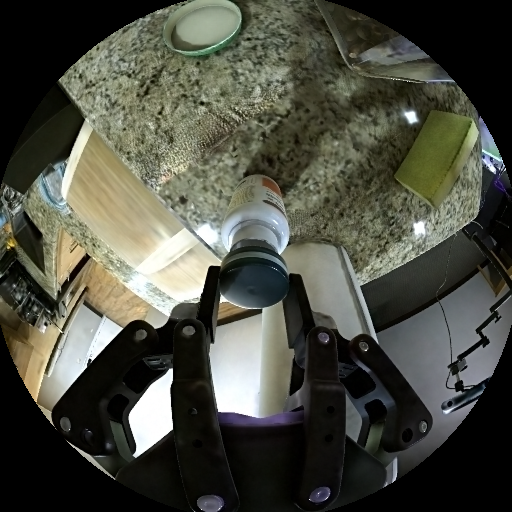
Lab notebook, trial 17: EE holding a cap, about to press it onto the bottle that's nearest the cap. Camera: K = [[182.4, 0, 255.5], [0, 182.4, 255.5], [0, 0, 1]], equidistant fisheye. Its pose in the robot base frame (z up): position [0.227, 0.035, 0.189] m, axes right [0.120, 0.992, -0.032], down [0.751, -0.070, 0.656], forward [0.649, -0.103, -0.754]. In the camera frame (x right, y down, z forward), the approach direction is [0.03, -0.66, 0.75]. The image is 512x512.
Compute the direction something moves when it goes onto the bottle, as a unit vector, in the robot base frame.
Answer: [0.00, 0.00, -1.00]
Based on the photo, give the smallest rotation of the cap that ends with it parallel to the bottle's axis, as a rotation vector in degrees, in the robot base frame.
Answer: [0, 1, 0]
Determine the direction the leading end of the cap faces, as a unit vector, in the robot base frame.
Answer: [0.01, -0.01, -1.00]
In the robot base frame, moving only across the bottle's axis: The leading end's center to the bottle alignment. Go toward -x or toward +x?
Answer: -x
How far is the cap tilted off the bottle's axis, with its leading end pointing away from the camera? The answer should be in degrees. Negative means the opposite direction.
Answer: +0.7
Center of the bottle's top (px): x=253, y=257
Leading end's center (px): x=253, y=272
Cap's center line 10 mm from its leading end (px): x=253, y=285
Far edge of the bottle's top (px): x=252, y=275
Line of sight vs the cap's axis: 45.5 degrees
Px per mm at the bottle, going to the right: 1.6
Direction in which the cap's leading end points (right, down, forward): [0.03, -0.65, 0.76]
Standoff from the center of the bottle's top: 11.1 mm
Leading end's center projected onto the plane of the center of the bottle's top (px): x=254, y=259
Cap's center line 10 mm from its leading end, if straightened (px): x=253, y=285
